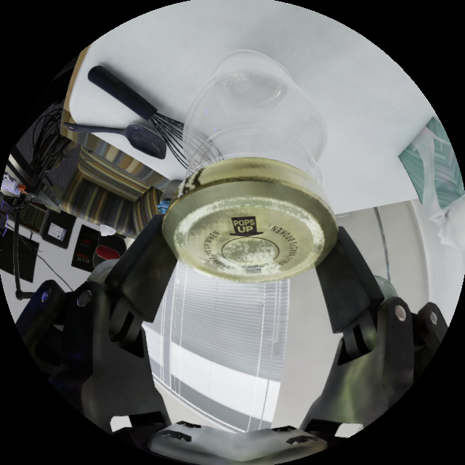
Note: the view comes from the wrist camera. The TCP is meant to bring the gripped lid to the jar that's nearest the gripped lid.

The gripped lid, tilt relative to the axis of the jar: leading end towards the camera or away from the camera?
away
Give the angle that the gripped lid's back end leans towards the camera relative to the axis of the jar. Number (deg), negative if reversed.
16
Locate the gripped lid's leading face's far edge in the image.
[249, 266]
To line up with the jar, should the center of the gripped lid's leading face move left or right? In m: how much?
right, 0.0013 m
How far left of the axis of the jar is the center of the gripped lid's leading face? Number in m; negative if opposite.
0.0013
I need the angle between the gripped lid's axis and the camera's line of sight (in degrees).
53 degrees
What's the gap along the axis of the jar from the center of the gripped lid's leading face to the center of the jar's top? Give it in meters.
0.0131 m
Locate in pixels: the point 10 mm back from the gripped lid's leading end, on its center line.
[249, 253]
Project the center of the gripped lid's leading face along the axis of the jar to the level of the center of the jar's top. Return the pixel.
[250, 203]
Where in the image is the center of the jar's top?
[253, 203]
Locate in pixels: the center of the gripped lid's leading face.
[249, 231]
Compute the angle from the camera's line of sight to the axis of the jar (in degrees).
59 degrees
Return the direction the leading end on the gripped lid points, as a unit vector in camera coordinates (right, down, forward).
[0.08, -0.80, 0.60]
